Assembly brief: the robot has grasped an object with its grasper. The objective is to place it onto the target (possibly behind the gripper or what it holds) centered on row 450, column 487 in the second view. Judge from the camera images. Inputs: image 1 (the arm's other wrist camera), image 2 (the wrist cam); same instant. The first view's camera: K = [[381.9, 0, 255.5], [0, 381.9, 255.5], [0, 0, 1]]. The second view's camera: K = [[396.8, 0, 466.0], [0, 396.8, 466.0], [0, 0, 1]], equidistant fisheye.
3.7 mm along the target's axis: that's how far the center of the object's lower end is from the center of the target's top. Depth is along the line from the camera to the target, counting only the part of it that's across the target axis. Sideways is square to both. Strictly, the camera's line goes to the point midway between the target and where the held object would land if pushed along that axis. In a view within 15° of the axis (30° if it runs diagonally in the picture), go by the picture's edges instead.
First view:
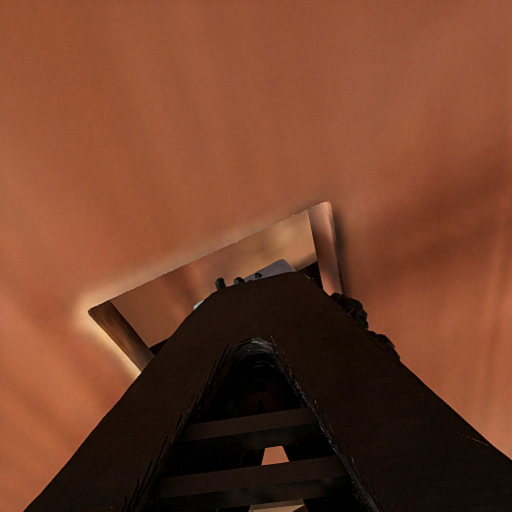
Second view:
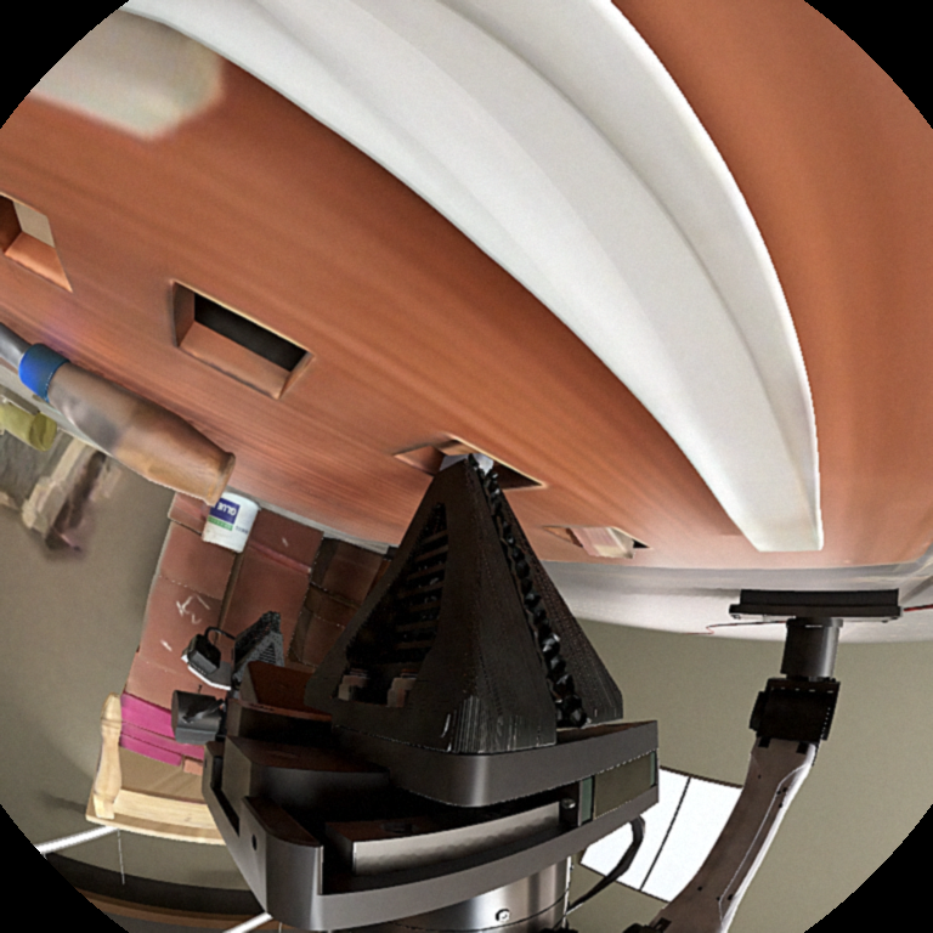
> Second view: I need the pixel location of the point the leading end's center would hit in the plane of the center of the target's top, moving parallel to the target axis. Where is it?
[472, 446]

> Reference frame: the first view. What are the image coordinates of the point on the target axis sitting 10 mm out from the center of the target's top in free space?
[236, 301]

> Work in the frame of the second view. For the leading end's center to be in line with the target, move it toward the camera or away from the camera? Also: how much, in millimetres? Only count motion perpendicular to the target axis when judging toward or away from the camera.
0 mm

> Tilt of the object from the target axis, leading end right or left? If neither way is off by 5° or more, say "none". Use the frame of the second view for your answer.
none

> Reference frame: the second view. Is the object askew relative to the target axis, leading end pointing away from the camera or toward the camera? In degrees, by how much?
Toward, 4°

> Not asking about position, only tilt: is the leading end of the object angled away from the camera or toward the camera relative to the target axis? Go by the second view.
Toward

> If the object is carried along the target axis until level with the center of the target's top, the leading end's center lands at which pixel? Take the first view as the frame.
[240, 277]

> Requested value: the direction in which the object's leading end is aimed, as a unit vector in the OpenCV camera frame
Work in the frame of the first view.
[-0.41, -0.46, 0.79]

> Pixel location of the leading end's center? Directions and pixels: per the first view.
[247, 289]

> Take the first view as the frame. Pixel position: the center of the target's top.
[219, 265]

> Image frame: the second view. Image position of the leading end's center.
[469, 457]

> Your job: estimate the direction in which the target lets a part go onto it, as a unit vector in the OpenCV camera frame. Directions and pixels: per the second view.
[0.25, -0.91, 0.32]

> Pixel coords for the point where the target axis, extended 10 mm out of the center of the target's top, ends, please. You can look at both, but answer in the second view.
[479, 480]
